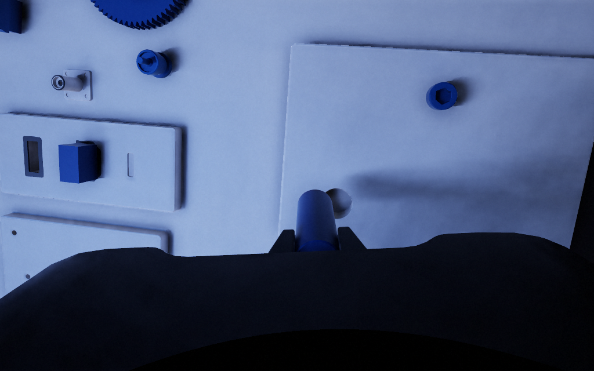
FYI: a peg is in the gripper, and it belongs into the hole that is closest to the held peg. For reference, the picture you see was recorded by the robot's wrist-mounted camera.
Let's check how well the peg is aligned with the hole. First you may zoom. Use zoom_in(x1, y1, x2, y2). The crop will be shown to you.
zoom_in(220, 110, 380, 270)
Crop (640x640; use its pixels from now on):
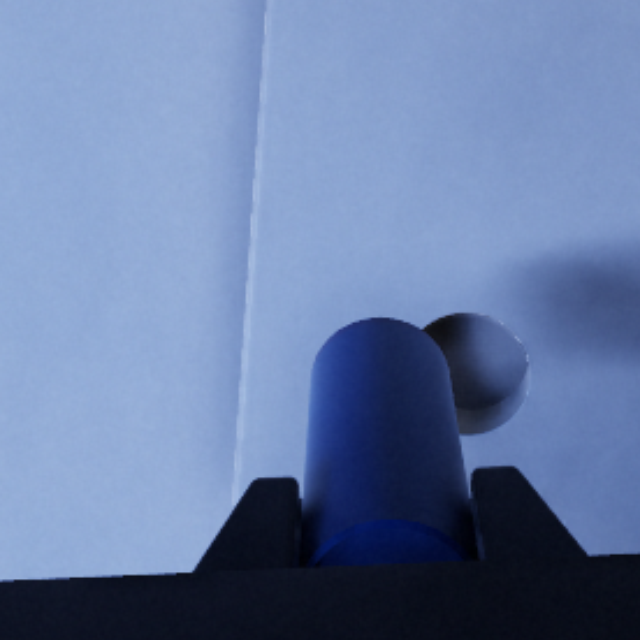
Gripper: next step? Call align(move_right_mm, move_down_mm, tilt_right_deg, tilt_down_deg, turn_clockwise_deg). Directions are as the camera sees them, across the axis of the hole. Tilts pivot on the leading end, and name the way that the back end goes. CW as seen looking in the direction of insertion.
align(8.6, 6.2, -7, -9, 0)
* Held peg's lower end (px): [379, 381]
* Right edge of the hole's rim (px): [529, 376]
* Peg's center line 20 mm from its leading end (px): [383, 456]
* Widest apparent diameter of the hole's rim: 125 px
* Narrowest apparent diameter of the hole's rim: 121 px
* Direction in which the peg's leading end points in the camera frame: [0.03, -0.33, 0.94]
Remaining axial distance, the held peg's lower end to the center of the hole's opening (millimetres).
Unclear when looking along the axis: roughly 15 to 36 mm. A look from the side would help.
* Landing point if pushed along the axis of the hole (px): [403, 327]
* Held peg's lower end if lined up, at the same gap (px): [454, 436]
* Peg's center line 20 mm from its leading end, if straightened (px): [360, 426]
